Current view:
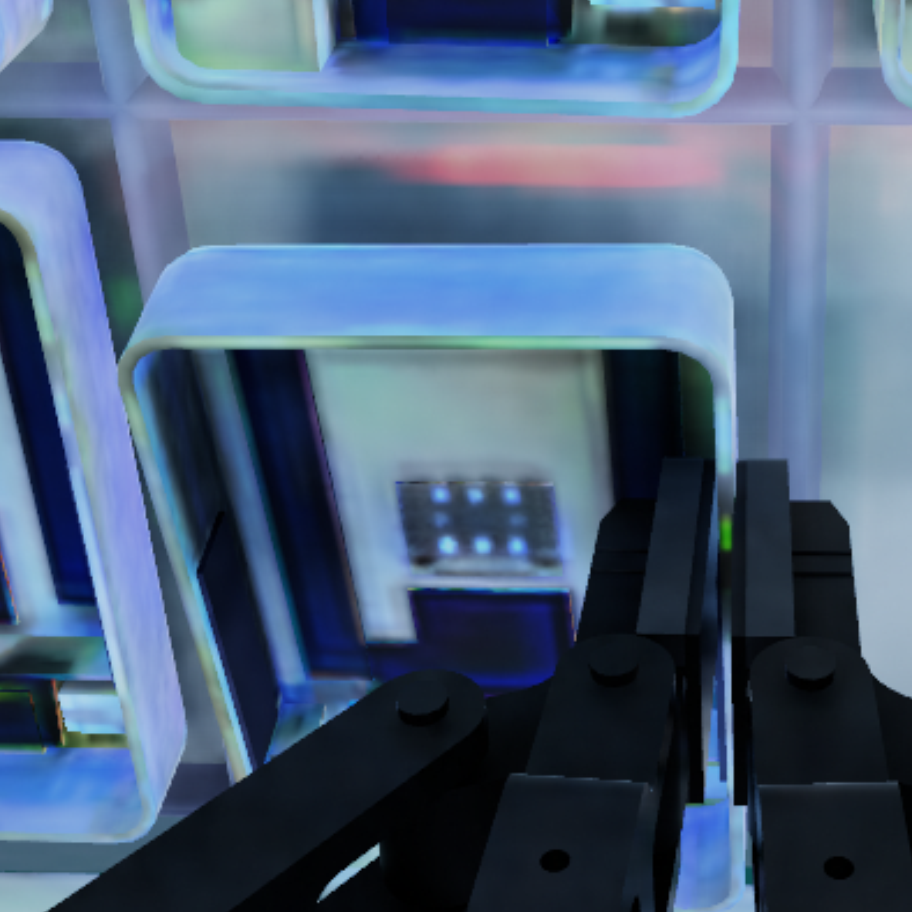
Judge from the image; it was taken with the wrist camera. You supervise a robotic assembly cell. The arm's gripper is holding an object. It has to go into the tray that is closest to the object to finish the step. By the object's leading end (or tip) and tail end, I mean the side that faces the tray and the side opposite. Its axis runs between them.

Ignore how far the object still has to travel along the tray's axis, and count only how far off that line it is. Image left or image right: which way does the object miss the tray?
Image right

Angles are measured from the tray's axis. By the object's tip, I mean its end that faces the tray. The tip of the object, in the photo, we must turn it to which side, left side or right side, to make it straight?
right

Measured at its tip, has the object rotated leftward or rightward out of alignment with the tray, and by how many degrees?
Leftward, 2°

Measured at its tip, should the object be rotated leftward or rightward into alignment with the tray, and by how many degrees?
Rightward, 2°

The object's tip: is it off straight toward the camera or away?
Toward, by 7°.
